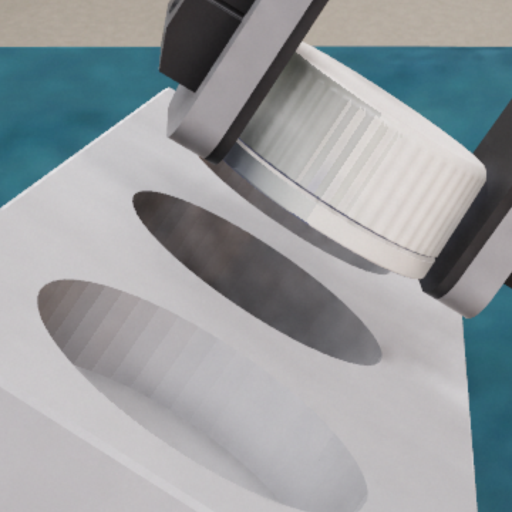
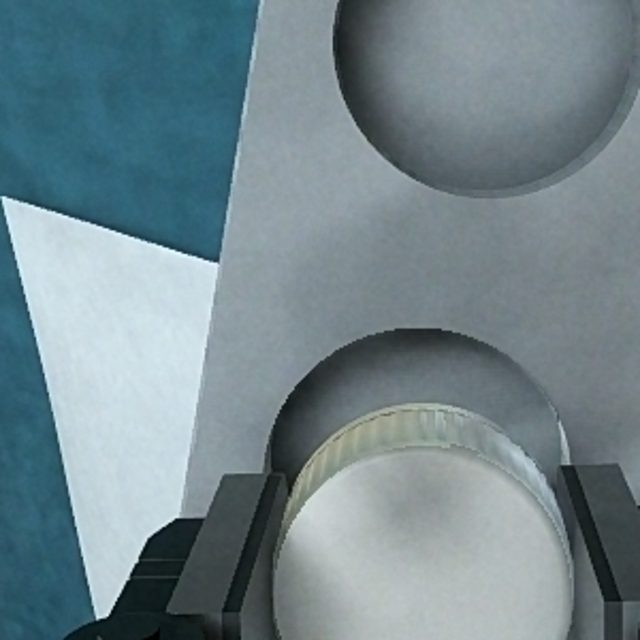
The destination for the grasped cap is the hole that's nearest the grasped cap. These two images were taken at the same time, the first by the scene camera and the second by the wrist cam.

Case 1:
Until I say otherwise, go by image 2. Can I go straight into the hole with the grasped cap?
Not yet. Tilt the grasped cap's tail end 2° farther from the camera, pivoting on its leading end. Move the grasped cap 3.3 mm closer to the camera. Then slide it straight in.
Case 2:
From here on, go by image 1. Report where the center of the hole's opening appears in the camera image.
(259, 276)
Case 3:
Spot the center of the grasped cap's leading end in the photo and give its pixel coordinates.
(317, 208)
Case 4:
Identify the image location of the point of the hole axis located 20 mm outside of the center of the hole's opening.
(345, 151)
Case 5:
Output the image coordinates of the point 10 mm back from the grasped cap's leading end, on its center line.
(359, 143)
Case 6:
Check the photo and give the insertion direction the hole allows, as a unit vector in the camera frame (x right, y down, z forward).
[-0.57, 0.81, 0.11]
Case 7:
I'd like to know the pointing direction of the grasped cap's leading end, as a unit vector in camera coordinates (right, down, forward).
[-0.56, 0.83, 0.08]
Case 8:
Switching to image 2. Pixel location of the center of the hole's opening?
(417, 480)
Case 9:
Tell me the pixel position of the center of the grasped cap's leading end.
(422, 542)
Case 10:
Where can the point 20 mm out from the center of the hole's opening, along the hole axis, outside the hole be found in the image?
(419, 539)
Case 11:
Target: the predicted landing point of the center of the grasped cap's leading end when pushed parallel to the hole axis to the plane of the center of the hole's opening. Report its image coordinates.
(421, 505)
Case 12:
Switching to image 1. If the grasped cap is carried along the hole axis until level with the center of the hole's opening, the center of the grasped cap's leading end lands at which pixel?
(263, 285)
